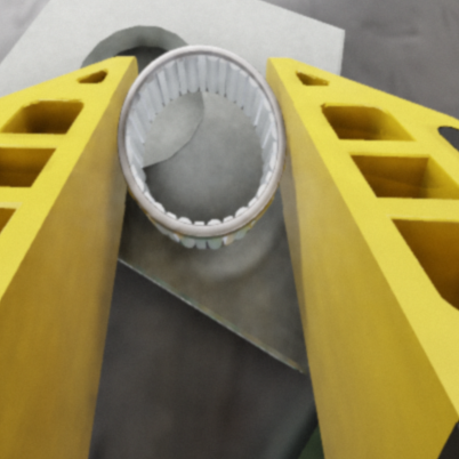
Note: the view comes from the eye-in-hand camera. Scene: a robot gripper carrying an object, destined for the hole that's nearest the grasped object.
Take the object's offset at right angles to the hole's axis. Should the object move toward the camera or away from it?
away
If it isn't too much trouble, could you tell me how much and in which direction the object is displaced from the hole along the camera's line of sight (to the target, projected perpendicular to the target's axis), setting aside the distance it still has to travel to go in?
18 mm toward the camera
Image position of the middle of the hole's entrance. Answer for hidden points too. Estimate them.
(139, 87)
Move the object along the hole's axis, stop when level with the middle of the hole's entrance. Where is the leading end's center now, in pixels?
(201, 161)
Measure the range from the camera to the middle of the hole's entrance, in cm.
11.5 cm
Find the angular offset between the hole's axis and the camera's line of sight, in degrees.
21
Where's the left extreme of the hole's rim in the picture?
(72, 91)
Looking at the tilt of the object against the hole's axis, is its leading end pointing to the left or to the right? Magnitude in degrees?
4 degrees right
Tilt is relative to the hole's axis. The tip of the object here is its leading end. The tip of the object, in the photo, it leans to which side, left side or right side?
right
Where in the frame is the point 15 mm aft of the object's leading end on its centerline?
(201, 137)
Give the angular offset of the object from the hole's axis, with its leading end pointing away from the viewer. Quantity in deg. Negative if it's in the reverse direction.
0
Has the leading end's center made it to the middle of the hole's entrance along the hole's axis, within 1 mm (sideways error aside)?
No
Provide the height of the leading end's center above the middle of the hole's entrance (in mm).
5
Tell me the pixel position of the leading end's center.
(202, 156)
